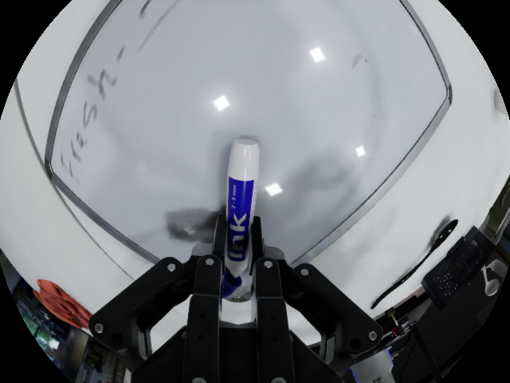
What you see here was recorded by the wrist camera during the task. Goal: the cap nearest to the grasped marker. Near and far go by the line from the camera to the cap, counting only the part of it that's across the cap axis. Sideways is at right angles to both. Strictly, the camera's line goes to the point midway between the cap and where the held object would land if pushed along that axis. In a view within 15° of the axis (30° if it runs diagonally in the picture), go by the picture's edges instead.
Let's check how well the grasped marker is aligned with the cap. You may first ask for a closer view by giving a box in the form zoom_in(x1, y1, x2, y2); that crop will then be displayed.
zoom_in(180, 220, 280, 320)
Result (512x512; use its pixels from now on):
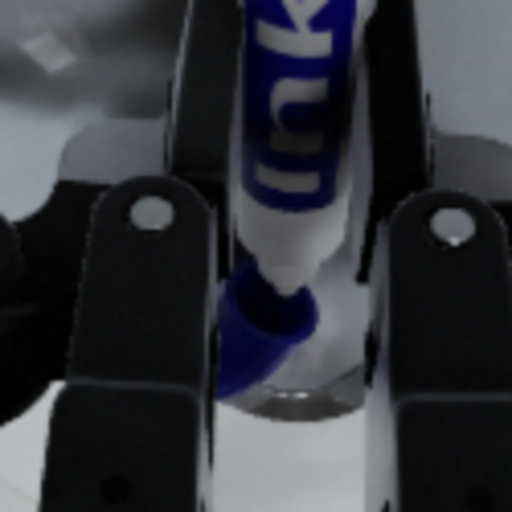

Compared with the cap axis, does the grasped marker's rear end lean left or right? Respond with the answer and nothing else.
left

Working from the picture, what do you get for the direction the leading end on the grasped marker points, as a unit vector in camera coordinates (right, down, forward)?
[-0.11, 0.87, 0.48]

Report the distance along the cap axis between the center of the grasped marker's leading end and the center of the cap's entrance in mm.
4 mm

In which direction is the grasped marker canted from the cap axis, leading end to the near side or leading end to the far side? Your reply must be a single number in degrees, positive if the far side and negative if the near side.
17.0

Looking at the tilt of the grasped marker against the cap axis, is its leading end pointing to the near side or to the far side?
far side

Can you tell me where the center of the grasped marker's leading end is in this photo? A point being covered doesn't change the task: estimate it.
[286, 287]

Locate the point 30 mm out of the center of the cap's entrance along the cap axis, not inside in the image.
[359, 203]

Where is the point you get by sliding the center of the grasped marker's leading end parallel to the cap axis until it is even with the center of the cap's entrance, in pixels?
[275, 299]

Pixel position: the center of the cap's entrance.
[272, 301]
